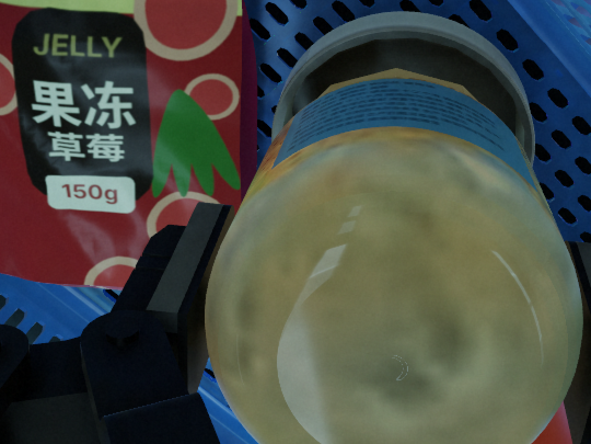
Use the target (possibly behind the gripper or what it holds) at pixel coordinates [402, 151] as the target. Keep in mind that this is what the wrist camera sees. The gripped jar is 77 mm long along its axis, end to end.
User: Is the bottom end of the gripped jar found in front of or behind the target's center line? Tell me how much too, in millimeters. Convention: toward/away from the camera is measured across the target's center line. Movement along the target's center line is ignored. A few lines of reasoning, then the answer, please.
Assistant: Leading end at (396, 191), target at (402, 151)
Gap along the axis ≈ 14.0 mm
Pushed straight in, it lands at (398, 162)
Its miss has a component of 10.9 px away from the viewer
Scale that way ≈ 3.25 px/mm
Offset = 10.9 / 3.25 = 3.4 mm
Answer: 3.4 mm behind
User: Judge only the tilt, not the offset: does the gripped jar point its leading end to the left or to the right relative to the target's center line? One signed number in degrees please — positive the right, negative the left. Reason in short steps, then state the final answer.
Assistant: Leading end at (396, 191)
50 mm back along its center line: (393, 287)
If it were straight, that would be at (387, 329)
The difference has a component of 4.1 px to the right
At about 5.11 px/mm, that's 4.1 / 5.11 = 0.8 mm
Its rear end leans asin(0.8 / 50) = 1° that way, so its leading end points to the left
Answer: -1
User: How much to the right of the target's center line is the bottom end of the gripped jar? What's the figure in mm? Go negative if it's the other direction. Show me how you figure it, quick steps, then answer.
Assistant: Leading end at (396, 191), target at (402, 151)
Gap along the axis ≈ 14.0 mm
Pushed straight in, it lands at (398, 162)
Its miss has a component of 3.2 px to the left
Scale that way ≈ 3.77 px/mm
Offset = 3.2 / 3.77 = 0.8 mm
Answer: -0.8
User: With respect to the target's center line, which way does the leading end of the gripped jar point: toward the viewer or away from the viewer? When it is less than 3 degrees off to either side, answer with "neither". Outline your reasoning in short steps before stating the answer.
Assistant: If it were straight, the gripped jar would be seen about 33° from end-on
It's seen about 22° from end-on
Its rear end leans 33 - 22 = 11° toward the viewer, so its leading end points away from the viewer
Answer: Away
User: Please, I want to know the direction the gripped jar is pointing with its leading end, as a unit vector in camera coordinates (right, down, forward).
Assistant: [0.03, -0.30, 0.95]
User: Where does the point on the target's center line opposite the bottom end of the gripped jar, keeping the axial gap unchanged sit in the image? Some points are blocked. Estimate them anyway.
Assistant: (400, 179)
